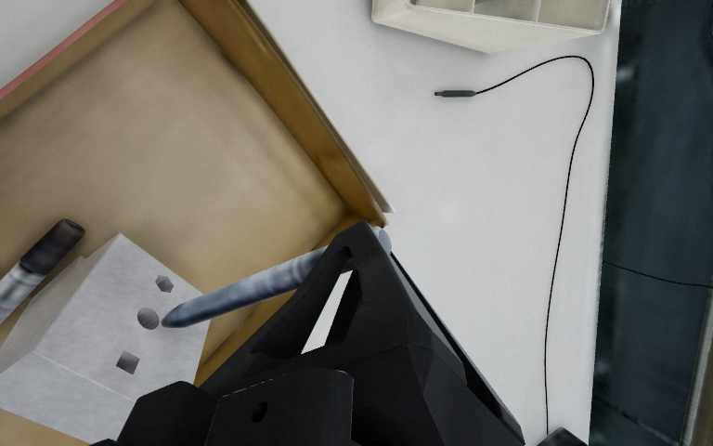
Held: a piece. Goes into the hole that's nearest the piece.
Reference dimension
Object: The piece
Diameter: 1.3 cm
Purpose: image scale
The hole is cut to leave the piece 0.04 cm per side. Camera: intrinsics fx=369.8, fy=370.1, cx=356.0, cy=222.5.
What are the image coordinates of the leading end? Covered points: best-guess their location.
x=166, y=322

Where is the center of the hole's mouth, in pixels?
x=148, y=318

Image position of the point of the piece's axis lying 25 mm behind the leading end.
x=192, y=312

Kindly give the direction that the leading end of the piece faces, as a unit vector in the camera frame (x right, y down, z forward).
[-0.81, 0.34, 0.48]

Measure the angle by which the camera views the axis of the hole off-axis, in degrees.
46.4

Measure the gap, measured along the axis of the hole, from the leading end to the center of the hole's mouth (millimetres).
9.0

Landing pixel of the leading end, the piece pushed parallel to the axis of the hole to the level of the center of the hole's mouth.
x=155, y=329

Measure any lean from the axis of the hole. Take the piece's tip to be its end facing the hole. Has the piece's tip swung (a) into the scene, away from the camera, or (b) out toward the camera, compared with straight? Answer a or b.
a

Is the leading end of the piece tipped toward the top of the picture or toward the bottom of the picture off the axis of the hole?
up

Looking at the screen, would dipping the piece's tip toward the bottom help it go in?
Yes
